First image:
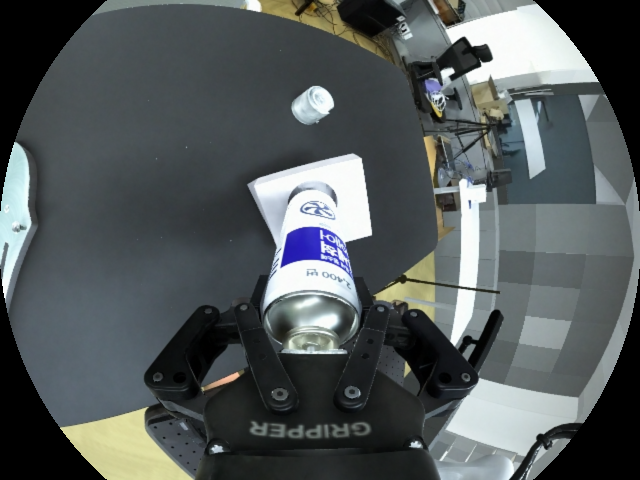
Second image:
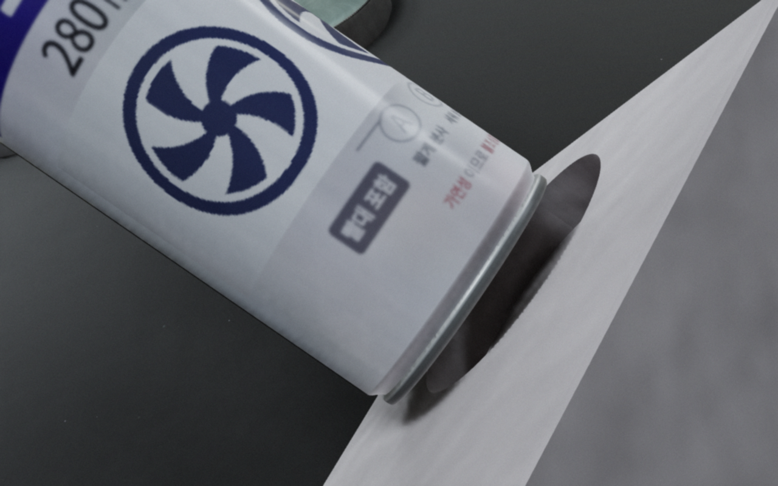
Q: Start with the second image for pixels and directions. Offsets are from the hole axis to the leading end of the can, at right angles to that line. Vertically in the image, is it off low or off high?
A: Low
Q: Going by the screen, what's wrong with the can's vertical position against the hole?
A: It's low
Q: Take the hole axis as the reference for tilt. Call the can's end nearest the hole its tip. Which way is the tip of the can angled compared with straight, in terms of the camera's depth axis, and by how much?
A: Toward the camera, 6°
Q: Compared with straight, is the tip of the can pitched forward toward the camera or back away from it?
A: The tip is pitched forward toward the camera.
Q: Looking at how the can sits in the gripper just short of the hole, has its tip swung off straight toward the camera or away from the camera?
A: Its tip has swung 6° toward the camera.
